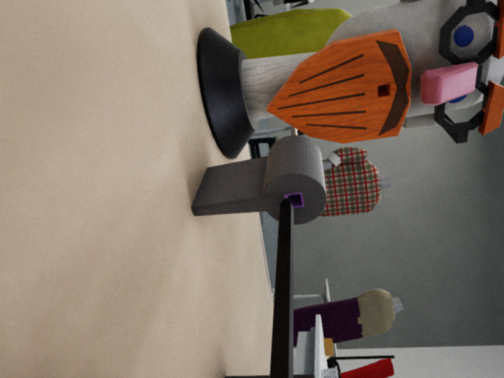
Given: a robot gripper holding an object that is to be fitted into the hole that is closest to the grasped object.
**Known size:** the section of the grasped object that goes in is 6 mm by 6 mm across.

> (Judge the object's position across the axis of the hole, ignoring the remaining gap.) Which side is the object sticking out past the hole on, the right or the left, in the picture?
left
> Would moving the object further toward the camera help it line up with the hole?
No
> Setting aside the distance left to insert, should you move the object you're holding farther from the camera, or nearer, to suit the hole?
Farther
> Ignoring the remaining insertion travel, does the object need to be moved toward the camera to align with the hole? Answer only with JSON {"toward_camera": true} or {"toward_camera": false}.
{"toward_camera": false}
